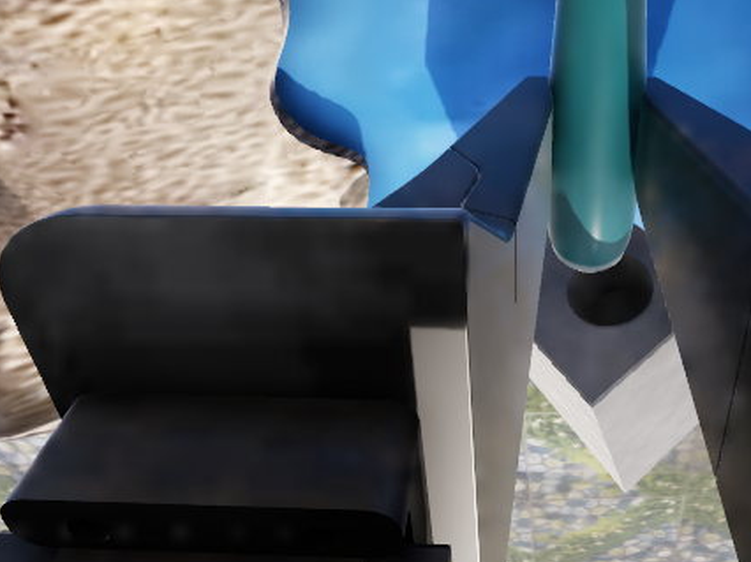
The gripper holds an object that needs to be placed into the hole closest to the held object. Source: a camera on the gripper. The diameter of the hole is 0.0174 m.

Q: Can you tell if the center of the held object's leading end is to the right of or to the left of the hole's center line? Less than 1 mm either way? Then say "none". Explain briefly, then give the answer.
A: Leading end at (587, 249), hole at (609, 288)
Gap along the axis ≈ 12.5 mm
Pushed straight in, it lands at (601, 290)
Its miss has a component of 8.6 px left
Scale that way ≈ 5.0 px/mm
Offset = 8.6 / 5.0 = 1.7 mm
=> Left

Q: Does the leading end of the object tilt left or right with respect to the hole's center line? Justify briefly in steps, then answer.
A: Leading end at (587, 249)
30 mm back along its center line: (594, 126)
If it were straight, that would be at (549, 129)
The difference has a component of 44.0 px right
At about 6.09 px/mm, that's 44.0 / 6.09 = 7.2 mm
Its tail end leans asin(7.2 / 30) = 14° that way, so its leading end points left
=> Left

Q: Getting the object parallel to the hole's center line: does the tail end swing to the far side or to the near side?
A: Far side
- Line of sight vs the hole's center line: 38°
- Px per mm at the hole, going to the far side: 4.1
